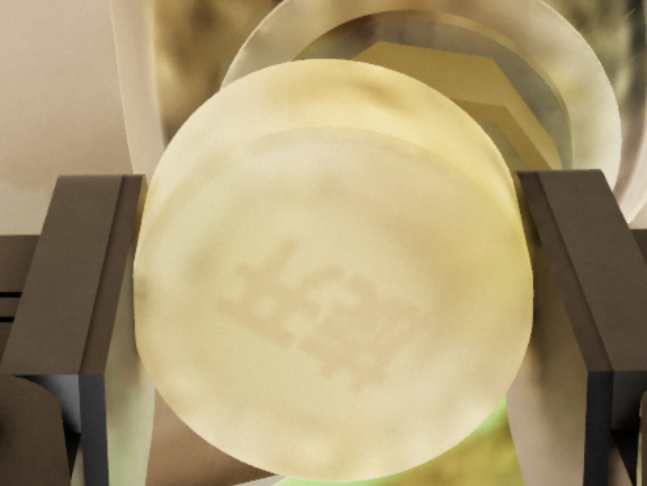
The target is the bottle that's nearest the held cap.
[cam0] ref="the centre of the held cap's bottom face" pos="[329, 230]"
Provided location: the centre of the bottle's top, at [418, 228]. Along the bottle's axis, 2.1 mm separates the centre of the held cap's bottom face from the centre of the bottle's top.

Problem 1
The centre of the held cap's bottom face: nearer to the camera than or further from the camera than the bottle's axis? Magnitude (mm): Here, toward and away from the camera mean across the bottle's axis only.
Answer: Nearer, 1.6 mm
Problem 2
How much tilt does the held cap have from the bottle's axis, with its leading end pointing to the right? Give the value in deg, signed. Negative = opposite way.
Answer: -2
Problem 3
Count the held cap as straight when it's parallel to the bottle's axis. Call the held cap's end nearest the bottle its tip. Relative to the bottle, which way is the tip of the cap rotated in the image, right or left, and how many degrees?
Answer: Left, 2 degrees
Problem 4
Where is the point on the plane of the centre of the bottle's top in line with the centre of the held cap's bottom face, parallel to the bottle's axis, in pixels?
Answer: [329, 219]
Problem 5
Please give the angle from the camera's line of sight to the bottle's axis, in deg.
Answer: 27°
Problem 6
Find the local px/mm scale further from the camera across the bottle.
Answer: 11.1
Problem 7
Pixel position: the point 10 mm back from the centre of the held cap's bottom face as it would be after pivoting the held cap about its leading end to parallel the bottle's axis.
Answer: [333, 290]
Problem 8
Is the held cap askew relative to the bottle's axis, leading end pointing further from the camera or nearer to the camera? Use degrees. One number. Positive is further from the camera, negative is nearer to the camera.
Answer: 4
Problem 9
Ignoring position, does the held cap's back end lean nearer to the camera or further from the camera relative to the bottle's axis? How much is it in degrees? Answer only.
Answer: Nearer, 4°
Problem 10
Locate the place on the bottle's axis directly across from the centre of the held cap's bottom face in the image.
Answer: [420, 240]
